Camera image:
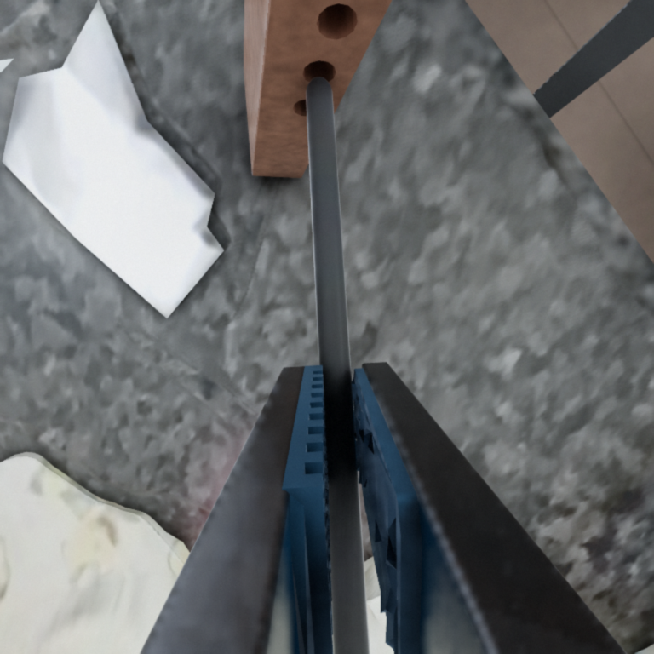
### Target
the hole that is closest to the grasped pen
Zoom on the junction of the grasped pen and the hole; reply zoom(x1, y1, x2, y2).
zoom(260, 30, 430, 200)
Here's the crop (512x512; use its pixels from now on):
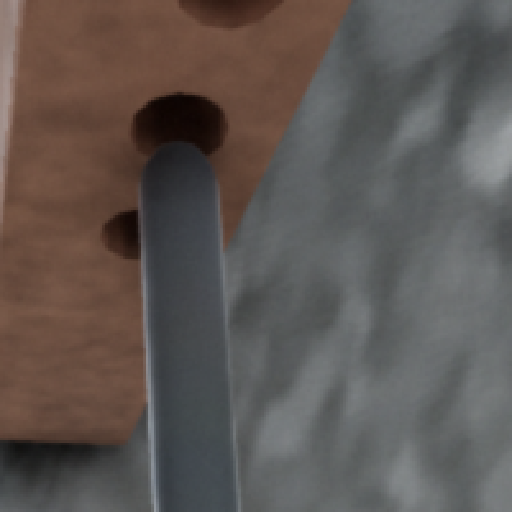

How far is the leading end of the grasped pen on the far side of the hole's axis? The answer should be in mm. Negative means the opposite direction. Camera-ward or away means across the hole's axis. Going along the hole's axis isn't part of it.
3

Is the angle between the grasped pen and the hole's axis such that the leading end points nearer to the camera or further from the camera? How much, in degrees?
Further, 16°

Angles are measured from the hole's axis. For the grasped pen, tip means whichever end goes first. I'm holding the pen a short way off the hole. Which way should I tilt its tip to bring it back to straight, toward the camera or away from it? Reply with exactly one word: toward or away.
toward
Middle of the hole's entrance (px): (179,130)
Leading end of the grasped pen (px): (177,171)
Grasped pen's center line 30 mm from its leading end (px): (193,457)
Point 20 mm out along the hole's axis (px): (192,362)
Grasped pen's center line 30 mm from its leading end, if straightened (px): (195,501)
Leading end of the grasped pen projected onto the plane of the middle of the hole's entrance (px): (176,152)
